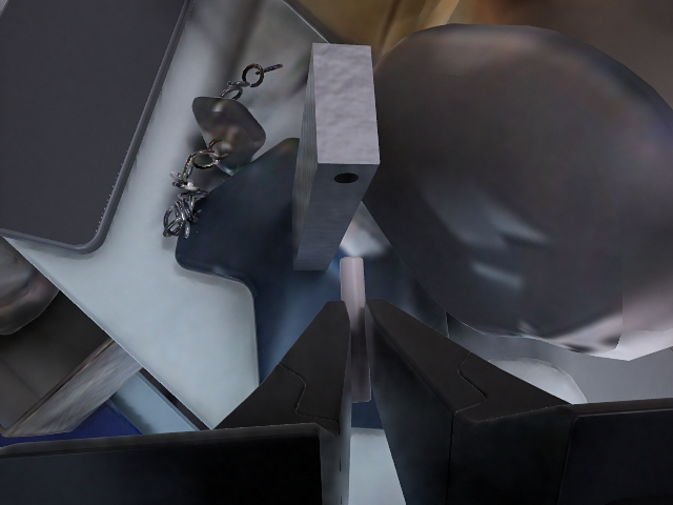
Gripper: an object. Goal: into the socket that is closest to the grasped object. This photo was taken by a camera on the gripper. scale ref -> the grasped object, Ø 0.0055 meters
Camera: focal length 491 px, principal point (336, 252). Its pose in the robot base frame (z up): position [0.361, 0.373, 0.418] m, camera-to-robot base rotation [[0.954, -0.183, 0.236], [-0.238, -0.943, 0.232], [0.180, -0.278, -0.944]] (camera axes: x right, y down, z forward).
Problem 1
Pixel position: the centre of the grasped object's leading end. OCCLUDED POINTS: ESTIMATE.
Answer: (351, 258)
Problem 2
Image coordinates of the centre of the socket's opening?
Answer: (346, 178)
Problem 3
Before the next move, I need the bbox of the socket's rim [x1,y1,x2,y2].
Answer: [333, 172, 359, 183]
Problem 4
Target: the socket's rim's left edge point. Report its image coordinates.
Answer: (333, 179)
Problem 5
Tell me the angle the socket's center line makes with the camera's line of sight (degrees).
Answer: 65.6°
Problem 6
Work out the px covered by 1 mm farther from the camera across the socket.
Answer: 1.7
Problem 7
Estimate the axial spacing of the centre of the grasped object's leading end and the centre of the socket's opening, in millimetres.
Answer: 19.9 mm
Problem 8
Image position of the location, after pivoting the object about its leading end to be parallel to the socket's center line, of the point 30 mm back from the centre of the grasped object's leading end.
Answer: (358, 388)
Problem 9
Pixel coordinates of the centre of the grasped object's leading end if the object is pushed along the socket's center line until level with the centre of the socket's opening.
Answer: (346, 181)
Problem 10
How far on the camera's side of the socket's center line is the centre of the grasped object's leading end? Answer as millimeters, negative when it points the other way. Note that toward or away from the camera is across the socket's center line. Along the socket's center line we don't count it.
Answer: -1.7
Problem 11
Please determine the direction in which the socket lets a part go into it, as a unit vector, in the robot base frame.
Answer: [0.19, 0.98, 0.00]
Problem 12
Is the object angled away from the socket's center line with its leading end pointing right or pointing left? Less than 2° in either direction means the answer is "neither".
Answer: neither
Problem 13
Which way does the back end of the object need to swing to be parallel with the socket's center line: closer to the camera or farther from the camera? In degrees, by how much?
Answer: Closer, 4.4°
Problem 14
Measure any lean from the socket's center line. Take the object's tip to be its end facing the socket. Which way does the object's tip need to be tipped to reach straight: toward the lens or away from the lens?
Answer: Away from the lens, by 4.4°.
